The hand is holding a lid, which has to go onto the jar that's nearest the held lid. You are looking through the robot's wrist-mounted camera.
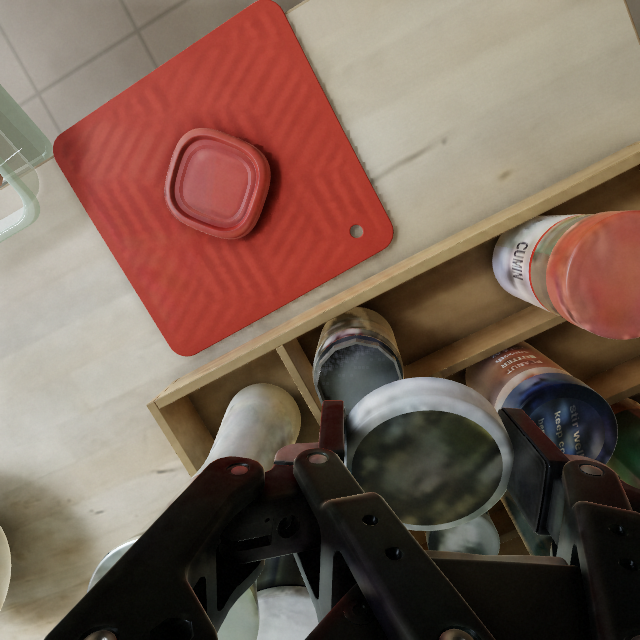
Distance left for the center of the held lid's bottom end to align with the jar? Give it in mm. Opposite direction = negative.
22
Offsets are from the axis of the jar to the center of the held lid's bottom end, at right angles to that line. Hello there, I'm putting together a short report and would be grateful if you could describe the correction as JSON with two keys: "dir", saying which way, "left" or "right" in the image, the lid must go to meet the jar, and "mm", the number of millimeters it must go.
{"dir": "left", "mm": 22}
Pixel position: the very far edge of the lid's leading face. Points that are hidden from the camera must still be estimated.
(428,505)
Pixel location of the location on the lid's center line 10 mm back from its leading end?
(424,467)
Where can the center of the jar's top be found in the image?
(358,384)
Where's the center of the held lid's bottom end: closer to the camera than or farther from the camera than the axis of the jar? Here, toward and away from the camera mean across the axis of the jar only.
closer
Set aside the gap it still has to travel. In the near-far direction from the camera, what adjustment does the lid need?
Move it farther from the camera.
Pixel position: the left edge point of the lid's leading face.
(339,453)
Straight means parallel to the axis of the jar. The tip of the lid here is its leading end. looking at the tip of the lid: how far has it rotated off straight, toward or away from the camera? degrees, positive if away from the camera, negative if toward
-13.9°
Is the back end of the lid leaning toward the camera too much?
No
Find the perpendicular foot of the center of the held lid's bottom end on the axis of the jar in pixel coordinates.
(361,484)
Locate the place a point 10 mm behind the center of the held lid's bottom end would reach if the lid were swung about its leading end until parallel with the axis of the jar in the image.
(425,460)
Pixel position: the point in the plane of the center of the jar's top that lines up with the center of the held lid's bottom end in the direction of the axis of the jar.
(394,358)
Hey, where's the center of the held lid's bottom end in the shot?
(420,445)
